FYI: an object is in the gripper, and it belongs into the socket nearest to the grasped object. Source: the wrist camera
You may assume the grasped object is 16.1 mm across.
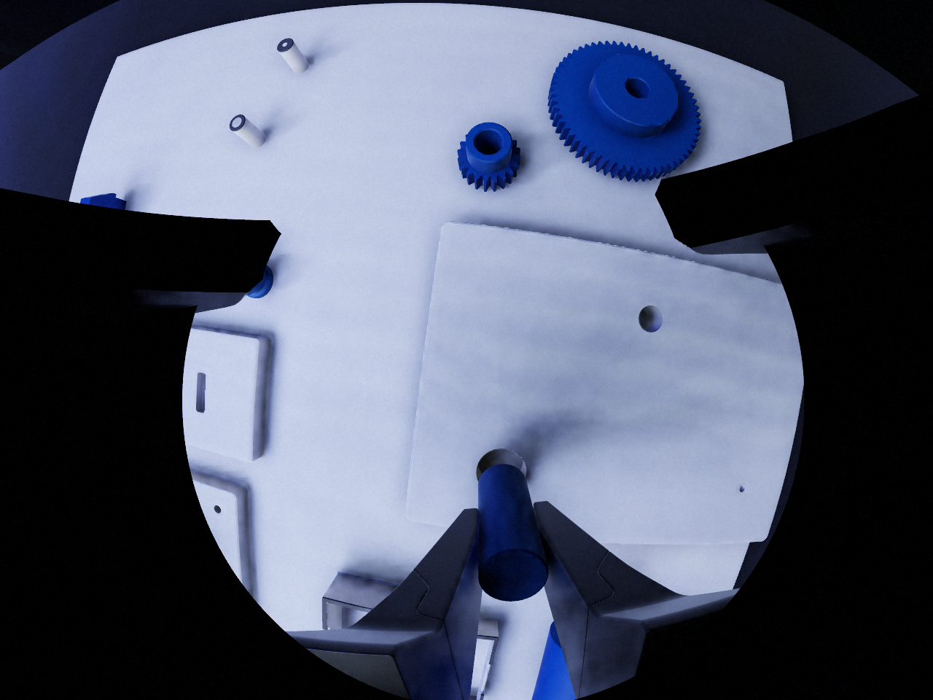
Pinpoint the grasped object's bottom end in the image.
[502, 485]
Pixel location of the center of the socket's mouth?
[501, 472]
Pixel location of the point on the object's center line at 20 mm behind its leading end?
[506, 515]
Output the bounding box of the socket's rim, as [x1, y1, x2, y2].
[476, 448, 525, 495]
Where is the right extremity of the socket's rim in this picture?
[526, 469]
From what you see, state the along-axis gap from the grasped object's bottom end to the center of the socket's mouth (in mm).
4.4
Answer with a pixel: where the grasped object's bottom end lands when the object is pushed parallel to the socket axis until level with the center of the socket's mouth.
[501, 480]
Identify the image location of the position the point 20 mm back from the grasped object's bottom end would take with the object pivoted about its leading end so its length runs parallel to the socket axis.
[504, 508]
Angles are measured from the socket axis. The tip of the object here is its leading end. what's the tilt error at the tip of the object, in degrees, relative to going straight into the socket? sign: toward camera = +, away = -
+6°
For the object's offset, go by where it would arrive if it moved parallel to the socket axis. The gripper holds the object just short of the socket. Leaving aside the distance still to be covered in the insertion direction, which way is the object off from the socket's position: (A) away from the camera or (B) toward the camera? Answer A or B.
A
